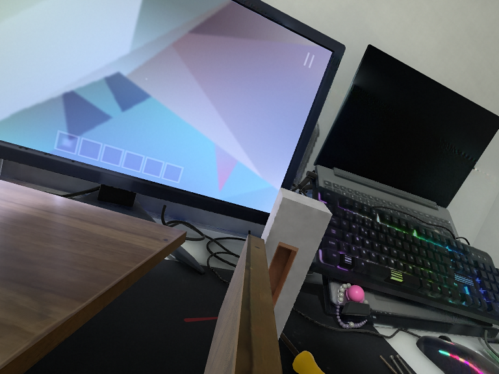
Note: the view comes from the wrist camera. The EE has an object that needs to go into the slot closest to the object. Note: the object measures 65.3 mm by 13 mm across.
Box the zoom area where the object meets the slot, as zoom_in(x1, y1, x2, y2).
zoom_in(120, 124, 370, 374)
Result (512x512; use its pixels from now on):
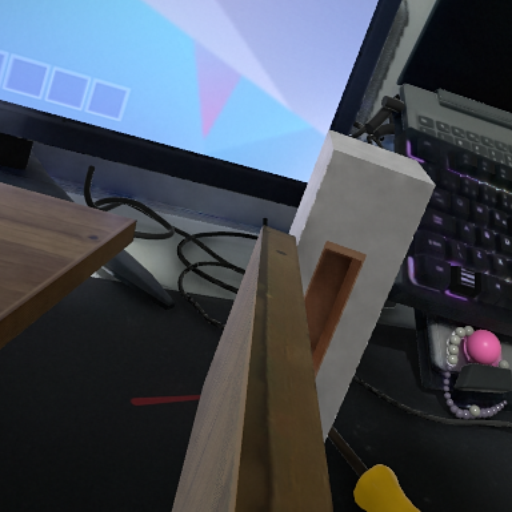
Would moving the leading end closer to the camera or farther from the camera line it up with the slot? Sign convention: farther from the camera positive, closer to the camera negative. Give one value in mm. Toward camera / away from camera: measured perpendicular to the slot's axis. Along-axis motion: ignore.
+13
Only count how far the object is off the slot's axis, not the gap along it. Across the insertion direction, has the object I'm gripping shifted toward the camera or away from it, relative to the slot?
It has shifted toward the camera.
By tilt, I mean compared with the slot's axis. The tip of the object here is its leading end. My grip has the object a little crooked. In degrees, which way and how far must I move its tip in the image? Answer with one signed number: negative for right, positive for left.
-2°
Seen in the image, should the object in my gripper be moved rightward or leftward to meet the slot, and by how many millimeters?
Rightward, 25 mm
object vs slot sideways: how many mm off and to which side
25 mm, left
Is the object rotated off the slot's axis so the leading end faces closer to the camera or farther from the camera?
Farther
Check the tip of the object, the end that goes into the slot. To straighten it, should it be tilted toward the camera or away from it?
Toward the camera
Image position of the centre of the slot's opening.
[313, 329]
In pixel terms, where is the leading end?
[249, 311]
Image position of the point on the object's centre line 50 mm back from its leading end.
[241, 372]
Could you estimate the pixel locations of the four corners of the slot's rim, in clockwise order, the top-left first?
[325, 248], [362, 261], [301, 406], [266, 394]
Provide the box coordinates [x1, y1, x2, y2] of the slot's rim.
[266, 248, 362, 406]
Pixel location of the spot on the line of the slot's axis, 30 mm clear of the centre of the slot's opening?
[315, 374]
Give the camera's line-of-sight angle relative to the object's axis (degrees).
20°
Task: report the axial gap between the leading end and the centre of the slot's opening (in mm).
13 mm
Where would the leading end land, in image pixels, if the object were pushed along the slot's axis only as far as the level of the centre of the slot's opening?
[251, 295]
